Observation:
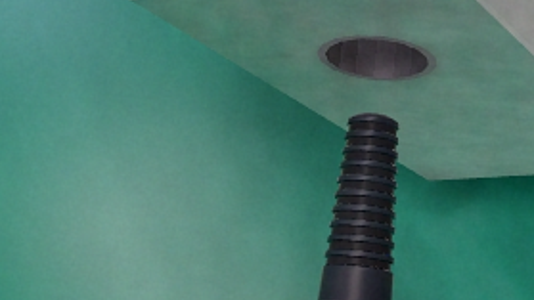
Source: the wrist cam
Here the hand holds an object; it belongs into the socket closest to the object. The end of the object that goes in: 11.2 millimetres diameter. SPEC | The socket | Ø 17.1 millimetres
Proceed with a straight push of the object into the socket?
Not yet. Swing the object's rear end 5° to the near side, pivoting on its leading end. Then guide it straight in.
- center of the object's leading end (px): x=373, y=117
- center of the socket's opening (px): x=376, y=59
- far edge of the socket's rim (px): x=374, y=77
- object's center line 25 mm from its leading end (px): x=358, y=268
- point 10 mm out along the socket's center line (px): x=370, y=115
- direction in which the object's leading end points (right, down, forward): [0.11, -0.98, 0.14]
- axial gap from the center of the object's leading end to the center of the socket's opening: 10.9 mm
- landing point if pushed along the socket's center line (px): x=380, y=55
